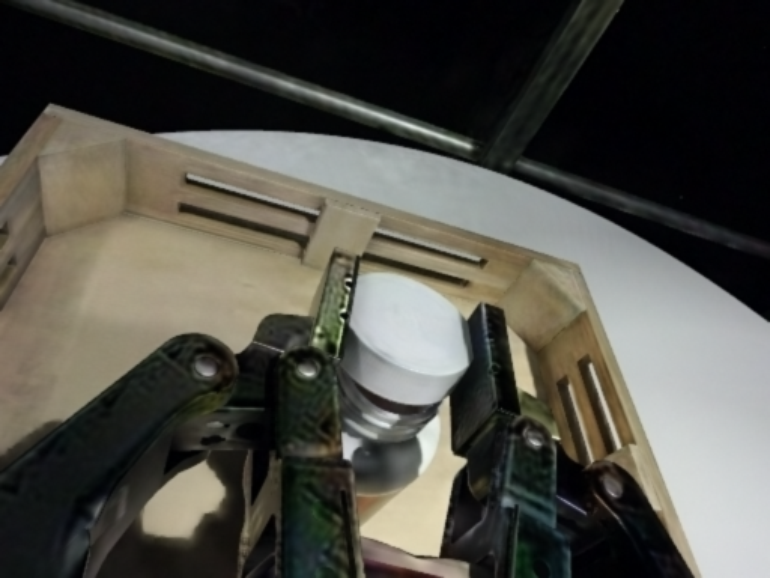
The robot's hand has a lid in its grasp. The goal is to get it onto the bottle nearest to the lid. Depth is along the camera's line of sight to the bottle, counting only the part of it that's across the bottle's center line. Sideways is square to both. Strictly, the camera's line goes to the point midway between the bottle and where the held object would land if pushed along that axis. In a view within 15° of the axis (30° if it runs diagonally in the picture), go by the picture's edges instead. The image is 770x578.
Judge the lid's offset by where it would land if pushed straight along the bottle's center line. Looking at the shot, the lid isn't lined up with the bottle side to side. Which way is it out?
Left
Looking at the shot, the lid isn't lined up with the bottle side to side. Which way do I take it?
Right
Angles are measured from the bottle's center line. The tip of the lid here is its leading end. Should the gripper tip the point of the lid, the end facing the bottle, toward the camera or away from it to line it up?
Away from it
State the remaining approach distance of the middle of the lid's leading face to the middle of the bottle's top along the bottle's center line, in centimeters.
1.11 cm
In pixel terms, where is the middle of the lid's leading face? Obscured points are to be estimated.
(393, 348)
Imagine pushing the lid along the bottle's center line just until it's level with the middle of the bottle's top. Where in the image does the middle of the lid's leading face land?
(378, 368)
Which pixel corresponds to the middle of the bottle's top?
(395, 366)
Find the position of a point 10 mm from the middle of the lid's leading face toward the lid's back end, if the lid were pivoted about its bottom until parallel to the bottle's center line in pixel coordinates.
(408, 328)
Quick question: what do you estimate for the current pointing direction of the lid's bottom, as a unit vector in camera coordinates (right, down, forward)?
[-0.38, 0.76, 0.54]
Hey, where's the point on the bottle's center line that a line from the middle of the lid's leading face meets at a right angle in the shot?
(411, 345)
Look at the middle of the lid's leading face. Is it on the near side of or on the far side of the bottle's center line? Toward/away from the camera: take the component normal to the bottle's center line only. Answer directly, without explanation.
Near side
